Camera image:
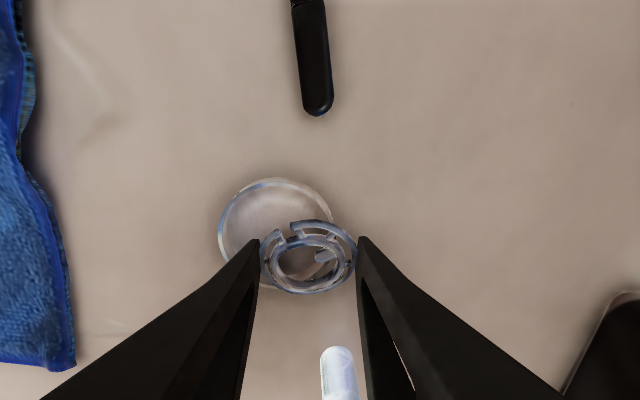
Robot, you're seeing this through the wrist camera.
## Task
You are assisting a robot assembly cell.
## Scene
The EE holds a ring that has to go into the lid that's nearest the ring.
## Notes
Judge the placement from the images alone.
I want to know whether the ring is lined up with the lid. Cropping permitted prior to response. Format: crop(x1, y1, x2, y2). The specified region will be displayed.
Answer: crop(170, 110, 460, 400)
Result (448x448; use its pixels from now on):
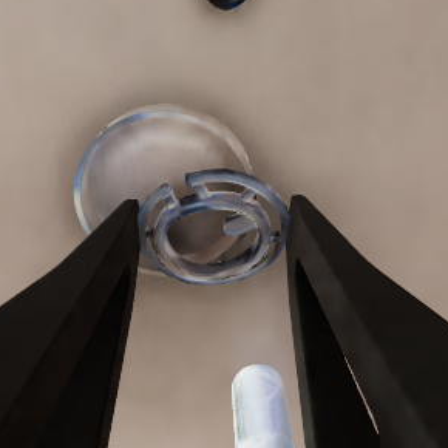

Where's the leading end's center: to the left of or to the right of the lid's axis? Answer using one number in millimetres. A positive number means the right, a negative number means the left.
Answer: 12.4

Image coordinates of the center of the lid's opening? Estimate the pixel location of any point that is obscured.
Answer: (165, 199)

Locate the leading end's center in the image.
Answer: (210, 228)

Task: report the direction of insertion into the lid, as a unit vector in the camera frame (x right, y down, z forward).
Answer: [-0.03, -0.32, 0.95]

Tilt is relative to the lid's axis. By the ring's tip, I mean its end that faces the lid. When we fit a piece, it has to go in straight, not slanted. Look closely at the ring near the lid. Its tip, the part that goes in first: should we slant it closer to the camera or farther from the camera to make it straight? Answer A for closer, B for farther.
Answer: B

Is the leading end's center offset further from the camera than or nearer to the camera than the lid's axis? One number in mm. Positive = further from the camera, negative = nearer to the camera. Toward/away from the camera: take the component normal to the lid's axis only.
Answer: 2.8

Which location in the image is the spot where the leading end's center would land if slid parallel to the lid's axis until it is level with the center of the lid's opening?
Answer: (211, 214)

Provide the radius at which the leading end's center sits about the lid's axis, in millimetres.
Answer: 12.7 mm
